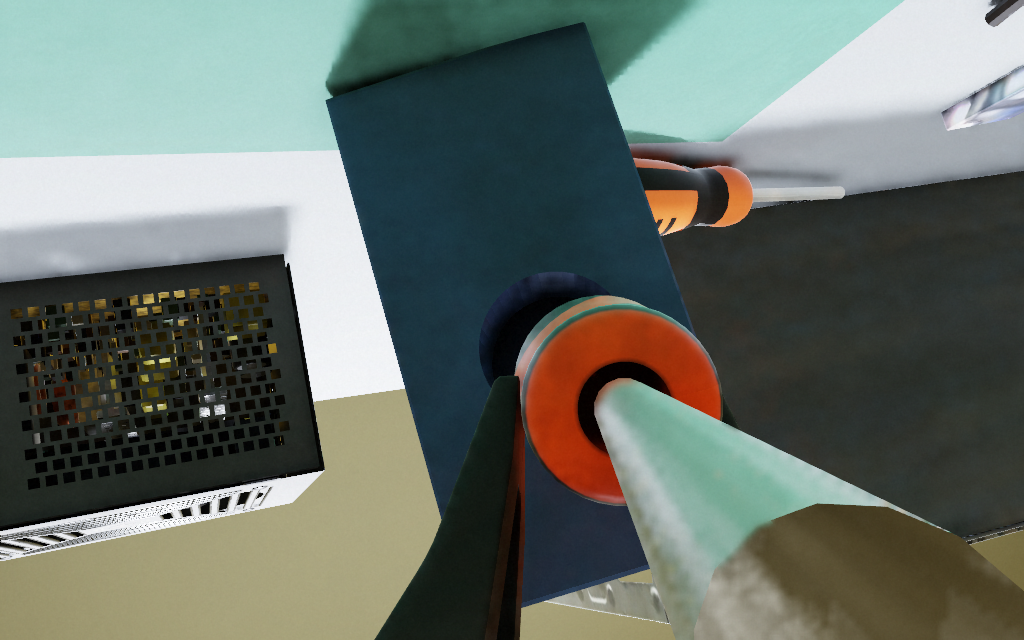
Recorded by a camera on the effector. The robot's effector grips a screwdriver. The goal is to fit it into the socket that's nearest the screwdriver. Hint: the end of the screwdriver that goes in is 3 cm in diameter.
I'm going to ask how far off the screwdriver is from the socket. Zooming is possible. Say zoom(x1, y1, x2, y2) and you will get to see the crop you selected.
zoom(350, 60, 870, 580)
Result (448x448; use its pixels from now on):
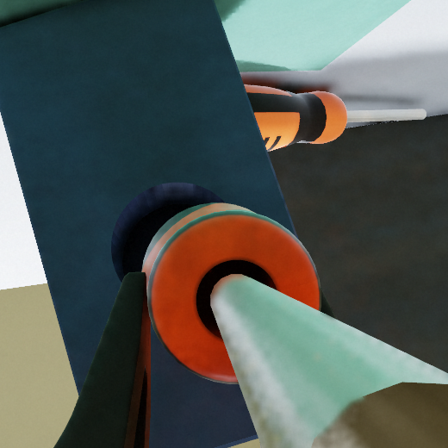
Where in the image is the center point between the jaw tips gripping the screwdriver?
(217, 287)
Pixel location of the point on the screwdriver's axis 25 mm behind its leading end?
(212, 273)
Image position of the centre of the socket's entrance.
(176, 246)
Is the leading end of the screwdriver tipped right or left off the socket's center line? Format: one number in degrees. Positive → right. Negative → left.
-1
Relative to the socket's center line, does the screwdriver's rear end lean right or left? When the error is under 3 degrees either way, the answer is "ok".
ok
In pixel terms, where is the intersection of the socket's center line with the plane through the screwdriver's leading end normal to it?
(176, 244)
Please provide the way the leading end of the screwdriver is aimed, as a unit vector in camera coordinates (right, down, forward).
[0.07, 0.03, 1.00]
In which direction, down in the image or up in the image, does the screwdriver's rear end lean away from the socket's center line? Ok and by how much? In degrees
9 degrees down
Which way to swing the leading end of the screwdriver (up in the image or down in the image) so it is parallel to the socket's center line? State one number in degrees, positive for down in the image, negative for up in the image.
9
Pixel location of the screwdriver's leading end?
(209, 270)
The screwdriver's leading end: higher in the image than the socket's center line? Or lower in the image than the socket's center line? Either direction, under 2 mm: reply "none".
lower
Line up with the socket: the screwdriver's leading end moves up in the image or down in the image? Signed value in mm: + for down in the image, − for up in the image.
-7
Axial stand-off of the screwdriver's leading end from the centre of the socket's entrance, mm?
Unclear from nearly end-on: about 0 to 12 mm. A side view would help.
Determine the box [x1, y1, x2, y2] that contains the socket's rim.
[111, 182, 242, 311]
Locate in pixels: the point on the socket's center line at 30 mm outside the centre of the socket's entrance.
(170, 225)
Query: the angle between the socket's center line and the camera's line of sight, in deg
10
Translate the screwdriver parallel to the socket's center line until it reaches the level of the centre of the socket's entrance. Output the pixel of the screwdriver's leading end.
(209, 271)
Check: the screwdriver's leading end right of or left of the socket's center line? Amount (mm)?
9 mm right
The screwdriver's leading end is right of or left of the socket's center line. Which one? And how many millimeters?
9 mm right
